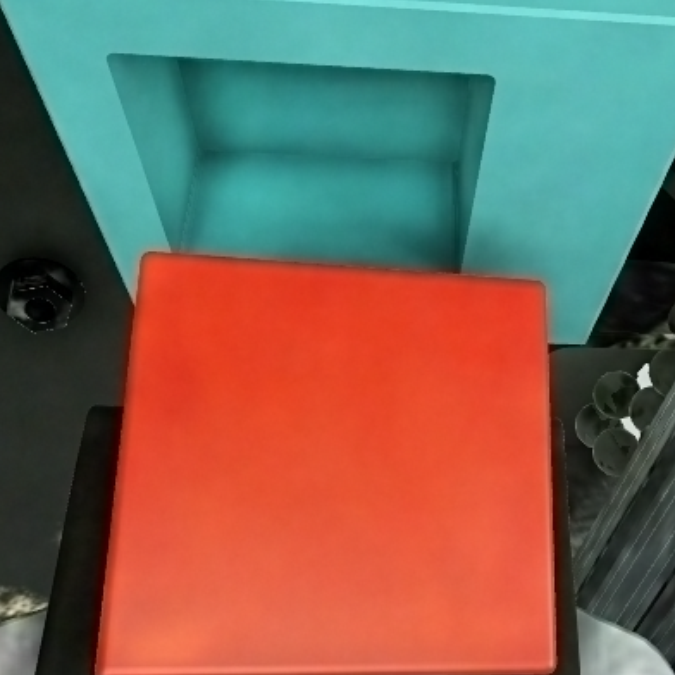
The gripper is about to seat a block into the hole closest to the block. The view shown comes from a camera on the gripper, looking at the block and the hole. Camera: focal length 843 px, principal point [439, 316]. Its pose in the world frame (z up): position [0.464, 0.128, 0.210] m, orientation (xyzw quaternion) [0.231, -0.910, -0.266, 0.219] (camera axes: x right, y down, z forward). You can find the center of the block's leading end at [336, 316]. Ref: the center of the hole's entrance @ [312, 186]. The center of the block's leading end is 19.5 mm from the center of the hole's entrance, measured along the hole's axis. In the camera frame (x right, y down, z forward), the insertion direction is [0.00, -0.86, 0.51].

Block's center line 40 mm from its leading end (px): [323, 618]
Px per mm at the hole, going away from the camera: 4.3
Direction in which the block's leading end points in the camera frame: [0.01, -0.96, 0.27]
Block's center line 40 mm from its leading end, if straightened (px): [315, 613]
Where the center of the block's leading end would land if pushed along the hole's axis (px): [343, 205]
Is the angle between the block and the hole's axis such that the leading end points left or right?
Left
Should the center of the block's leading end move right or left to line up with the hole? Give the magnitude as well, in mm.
Left, 4.8 mm
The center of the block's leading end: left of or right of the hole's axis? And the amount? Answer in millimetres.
Right, 4.8 mm
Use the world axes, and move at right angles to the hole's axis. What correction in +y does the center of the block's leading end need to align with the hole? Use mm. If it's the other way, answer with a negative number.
-1.0
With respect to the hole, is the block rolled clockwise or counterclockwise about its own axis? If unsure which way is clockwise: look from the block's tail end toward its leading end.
Clockwise
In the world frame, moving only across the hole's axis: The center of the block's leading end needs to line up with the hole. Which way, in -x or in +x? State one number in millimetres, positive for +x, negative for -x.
6.0
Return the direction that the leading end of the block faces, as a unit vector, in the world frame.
[0.15, -0.62, -0.77]
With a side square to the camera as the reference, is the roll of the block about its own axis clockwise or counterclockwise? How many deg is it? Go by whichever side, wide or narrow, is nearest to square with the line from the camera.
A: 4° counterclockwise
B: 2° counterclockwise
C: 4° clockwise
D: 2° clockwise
C
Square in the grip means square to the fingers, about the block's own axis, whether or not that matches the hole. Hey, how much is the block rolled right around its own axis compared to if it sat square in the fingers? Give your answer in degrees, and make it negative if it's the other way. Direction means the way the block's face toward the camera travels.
6
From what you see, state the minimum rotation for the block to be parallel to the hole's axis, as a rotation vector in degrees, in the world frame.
[12, 8, -4]
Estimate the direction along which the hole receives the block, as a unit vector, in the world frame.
[0.00, -0.45, -0.89]
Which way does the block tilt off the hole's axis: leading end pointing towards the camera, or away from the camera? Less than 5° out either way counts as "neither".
Towards
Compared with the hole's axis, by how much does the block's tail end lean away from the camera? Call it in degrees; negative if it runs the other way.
15
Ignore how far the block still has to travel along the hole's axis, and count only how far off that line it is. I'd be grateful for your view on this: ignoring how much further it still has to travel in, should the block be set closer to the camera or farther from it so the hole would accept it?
closer
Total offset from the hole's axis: 6.1 mm
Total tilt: 15°
